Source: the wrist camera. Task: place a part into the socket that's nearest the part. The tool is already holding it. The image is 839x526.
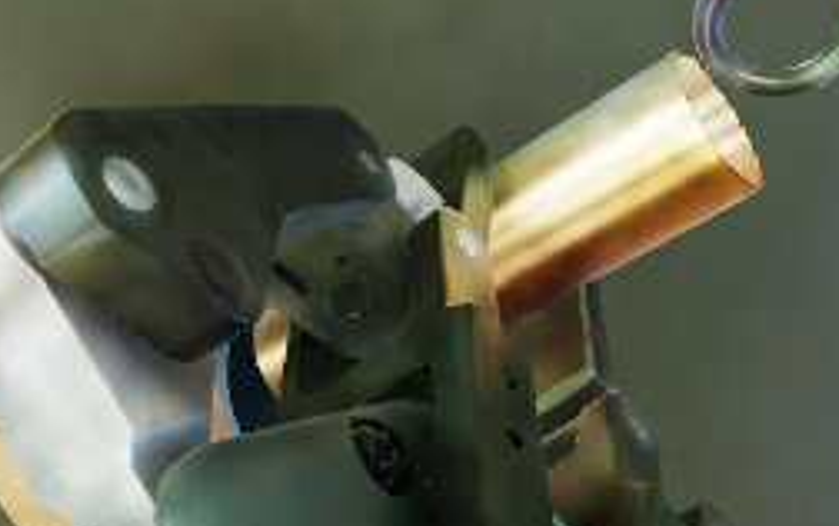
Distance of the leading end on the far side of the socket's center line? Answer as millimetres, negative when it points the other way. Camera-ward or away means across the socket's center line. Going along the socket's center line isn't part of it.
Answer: +3
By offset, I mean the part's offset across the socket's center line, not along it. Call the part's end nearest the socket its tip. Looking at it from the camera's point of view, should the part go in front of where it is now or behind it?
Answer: front
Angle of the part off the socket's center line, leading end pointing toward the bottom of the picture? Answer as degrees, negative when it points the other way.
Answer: +17.8
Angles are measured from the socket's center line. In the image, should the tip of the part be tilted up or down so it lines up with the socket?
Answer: up
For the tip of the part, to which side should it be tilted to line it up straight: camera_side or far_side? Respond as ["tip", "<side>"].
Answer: ["tip", "camera_side"]
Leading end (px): (300, 364)
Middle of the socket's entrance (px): (273, 383)
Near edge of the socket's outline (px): (228, 390)
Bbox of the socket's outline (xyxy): [226, 304, 315, 463]
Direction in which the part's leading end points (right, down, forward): [-0.73, 0.45, 0.52]
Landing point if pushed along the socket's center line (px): (281, 367)
